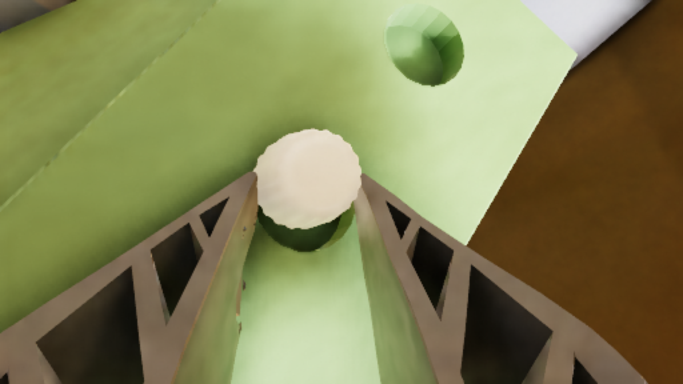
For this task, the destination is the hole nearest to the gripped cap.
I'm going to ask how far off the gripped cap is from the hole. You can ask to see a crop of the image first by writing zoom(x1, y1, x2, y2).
zoom(170, 20, 440, 290)
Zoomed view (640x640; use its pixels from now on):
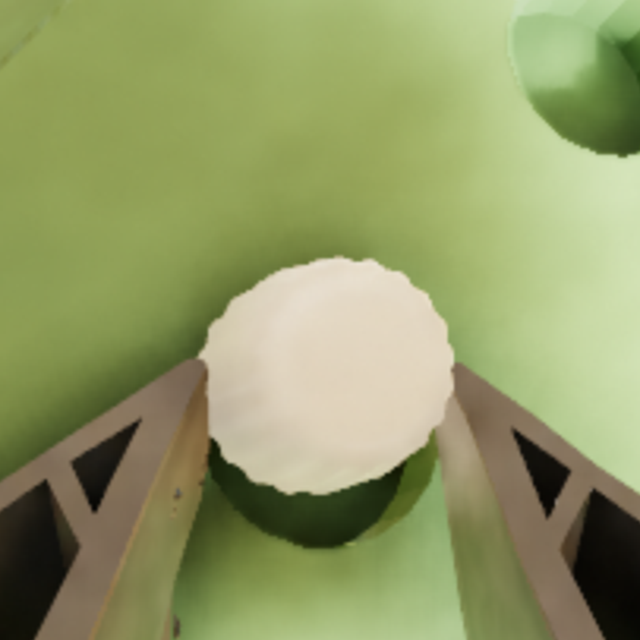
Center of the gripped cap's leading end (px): (307, 384)
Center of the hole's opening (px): (324, 424)
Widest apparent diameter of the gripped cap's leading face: 222 px
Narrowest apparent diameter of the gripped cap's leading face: 214 px
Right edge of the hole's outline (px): (441, 430)
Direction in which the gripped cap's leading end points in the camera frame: [-0.31, 0.07, 0.95]
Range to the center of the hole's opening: 7.6 cm
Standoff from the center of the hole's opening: 1.2 mm
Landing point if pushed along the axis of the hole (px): (303, 387)
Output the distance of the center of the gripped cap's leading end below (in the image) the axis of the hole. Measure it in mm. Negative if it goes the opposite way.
-2.6
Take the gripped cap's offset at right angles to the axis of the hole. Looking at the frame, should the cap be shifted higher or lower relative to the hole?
Lower
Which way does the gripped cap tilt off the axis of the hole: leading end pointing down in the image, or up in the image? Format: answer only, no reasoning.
Up
